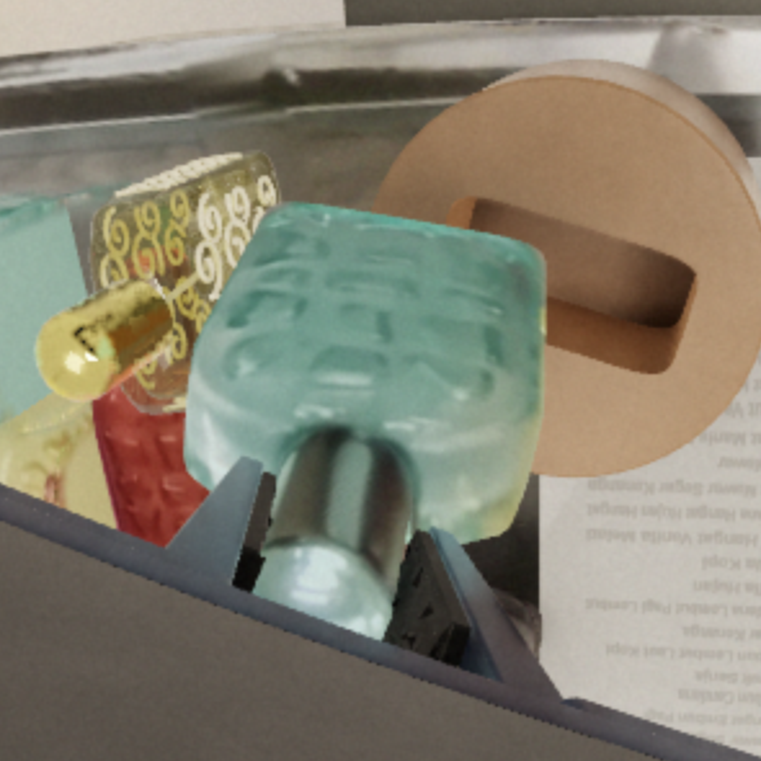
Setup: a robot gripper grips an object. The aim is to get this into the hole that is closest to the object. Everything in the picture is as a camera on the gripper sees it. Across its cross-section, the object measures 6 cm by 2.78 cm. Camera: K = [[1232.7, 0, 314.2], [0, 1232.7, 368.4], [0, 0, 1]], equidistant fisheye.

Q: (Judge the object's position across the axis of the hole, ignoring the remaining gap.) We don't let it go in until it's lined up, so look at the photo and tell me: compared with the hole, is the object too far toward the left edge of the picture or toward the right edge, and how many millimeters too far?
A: Toward the left edge, 29.0 mm
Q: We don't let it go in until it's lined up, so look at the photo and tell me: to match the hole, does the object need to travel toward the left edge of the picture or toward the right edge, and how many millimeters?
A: Toward the right edge, 29.0 mm
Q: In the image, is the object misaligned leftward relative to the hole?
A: Yes
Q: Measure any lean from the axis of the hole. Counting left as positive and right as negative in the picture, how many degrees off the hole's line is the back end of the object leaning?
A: -9°
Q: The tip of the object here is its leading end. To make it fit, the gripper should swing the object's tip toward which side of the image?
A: Right
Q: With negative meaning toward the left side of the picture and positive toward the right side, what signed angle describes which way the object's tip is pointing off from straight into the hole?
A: -9°
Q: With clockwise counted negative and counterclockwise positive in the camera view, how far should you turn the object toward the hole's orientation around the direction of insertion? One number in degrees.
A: -4°
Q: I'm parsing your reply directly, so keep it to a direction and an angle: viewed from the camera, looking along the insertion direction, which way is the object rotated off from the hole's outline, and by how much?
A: counterclockwise 4°
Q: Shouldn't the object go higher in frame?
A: No
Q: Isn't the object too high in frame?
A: Yes
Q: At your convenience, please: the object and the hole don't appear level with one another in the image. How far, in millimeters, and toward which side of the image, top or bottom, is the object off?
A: Toward the top, 10.9 mm
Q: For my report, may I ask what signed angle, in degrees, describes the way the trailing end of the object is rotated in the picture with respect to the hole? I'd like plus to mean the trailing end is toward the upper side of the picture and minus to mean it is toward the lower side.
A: -10°
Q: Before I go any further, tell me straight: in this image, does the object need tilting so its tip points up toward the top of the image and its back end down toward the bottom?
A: No
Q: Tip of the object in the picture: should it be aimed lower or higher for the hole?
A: lower
